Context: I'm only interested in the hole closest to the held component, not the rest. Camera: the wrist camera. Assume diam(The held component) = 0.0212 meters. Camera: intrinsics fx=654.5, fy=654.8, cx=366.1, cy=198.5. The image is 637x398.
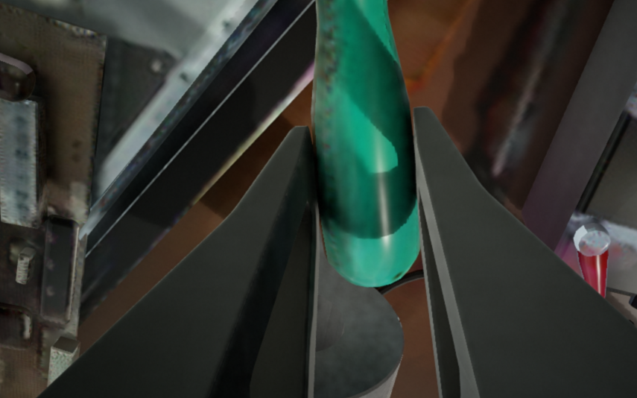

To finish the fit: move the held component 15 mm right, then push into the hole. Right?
No. That move goes the wrong way. Swing the held component's back end 15 degrees right and 9 degrees away from the camera, pivoting on its leading end. Move the held component 15 mm left. Then slide it straight in.
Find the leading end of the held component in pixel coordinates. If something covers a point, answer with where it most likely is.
(373, 266)
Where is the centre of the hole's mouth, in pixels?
(295, 318)
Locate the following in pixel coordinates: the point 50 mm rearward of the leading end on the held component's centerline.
(357, 52)
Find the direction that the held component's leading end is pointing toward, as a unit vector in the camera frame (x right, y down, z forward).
[0.07, 0.81, 0.58]
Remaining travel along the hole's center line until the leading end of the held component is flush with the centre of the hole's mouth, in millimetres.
19 mm
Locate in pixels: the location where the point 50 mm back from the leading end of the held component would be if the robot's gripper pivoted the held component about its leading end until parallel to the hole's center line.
(430, 46)
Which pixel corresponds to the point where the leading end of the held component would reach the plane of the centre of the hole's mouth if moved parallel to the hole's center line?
(357, 331)
